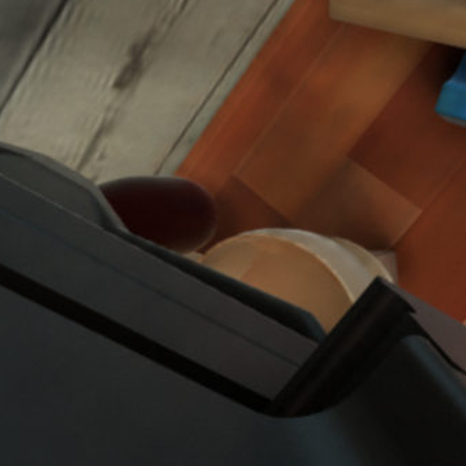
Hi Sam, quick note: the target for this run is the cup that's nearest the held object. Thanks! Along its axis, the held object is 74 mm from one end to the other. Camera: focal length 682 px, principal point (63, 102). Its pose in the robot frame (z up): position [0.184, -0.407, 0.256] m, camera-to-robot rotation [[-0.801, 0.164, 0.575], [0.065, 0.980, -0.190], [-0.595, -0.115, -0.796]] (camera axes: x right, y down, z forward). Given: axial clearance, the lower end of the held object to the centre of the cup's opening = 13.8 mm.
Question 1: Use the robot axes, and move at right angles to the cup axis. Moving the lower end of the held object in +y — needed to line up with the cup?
Yes
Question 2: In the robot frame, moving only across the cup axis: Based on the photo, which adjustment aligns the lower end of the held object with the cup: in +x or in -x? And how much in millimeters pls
-x, 11 mm
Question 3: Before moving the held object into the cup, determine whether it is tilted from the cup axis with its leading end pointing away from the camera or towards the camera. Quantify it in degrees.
Towards, 1°
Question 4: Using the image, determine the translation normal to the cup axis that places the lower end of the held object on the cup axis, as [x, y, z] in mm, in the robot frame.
[-10.7, 28.8, 0.0]
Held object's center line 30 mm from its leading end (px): (120, 217)
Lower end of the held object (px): (186, 215)
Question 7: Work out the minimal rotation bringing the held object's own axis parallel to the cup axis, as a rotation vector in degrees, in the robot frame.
[0, -1, 0]
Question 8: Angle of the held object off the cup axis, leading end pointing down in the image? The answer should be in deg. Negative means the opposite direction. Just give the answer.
0
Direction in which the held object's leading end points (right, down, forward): [0.61, 0.12, 0.79]
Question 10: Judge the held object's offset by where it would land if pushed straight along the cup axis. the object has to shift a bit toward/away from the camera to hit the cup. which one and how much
toward, 6 mm
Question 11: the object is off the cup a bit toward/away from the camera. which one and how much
away, 6 mm
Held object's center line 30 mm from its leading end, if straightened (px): (122, 217)
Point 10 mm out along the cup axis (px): (248, 337)
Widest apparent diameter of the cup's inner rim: 200 px
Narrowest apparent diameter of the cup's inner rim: 169 px
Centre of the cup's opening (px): (263, 330)
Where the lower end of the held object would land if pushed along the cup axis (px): (210, 214)
